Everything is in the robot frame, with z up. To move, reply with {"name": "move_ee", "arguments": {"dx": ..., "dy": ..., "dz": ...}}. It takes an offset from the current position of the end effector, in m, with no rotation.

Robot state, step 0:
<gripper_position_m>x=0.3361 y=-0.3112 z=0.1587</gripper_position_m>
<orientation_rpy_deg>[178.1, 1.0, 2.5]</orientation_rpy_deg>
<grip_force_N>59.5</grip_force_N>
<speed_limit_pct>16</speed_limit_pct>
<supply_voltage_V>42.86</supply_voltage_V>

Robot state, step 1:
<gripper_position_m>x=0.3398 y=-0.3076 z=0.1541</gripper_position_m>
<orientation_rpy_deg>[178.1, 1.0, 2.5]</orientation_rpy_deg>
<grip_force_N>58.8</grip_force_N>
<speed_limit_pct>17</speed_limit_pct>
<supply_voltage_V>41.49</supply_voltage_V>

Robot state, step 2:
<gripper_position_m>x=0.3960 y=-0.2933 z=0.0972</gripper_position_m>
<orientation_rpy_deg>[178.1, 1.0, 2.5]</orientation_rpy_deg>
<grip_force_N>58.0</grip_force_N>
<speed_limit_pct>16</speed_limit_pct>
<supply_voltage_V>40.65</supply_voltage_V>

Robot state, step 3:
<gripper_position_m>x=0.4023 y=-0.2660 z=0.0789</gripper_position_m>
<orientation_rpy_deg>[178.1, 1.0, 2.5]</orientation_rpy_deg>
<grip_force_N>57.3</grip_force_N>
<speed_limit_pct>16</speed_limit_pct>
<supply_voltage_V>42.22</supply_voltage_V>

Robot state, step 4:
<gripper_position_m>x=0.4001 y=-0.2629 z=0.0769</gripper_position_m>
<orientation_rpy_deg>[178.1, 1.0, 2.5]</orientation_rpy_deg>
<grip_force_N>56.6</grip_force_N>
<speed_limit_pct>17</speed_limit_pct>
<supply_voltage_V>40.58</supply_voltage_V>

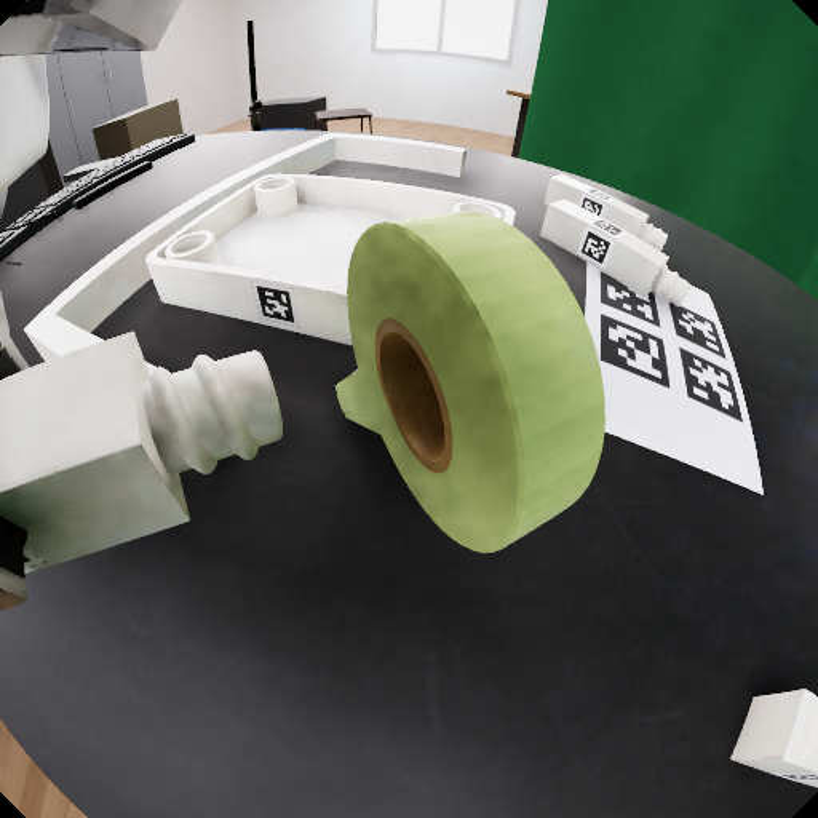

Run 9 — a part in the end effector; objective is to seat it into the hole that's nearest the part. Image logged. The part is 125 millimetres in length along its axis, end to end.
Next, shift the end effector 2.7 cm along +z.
{"name": "move_ee", "arguments": {"dx": 0.0000, "dy": 0.0000, "dz": 0.0270}}
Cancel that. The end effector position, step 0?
x=0.3361 y=-0.3112 z=0.1587
